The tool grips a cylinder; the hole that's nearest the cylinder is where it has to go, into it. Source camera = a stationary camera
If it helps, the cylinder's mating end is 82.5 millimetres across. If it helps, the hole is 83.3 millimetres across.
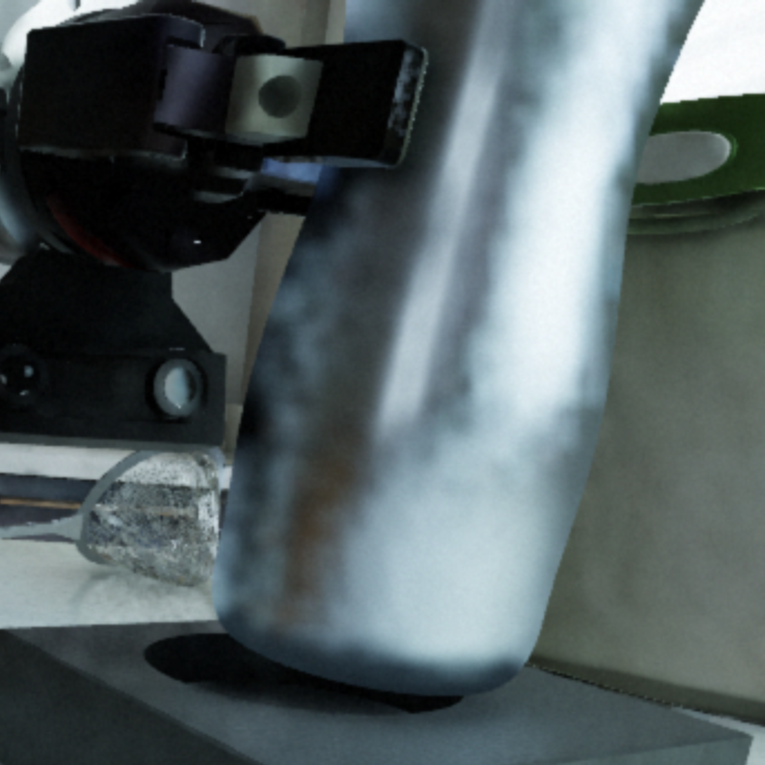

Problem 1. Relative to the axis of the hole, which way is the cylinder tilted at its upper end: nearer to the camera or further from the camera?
nearer

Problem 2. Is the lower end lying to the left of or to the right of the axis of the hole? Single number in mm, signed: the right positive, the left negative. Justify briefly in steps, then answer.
Lower end at [359, 646], hole at [300, 668]
Gap along the axis ≈ 7.2 mm
Pushed straight in, it lands at [355, 673]
Its miss has a component of 55.2 px to the right
Scale that way ≈ 3.87 px/mm
Offset = 55.2 / 3.87 = 14.3 mm
So: 14.3

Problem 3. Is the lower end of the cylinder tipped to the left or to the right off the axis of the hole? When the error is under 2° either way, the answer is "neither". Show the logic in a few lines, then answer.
Lower end at [359, 646]
50 mm back along its center line: [406, 455]
If it were straight, that would be at [389, 452]
The difference has a component of 16.0 px to the right
At about 4.16 px/mm, that's 16.0 / 4.16 = 3.8 mm
Its upper end leans asin(3.8 / 50) = 4° that way, so its lower end points to the left
So: left
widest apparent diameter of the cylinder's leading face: 296 px
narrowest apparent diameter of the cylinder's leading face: 75 px
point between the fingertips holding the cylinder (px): [551, 135]
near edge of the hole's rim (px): [290, 707]
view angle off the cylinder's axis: 75°
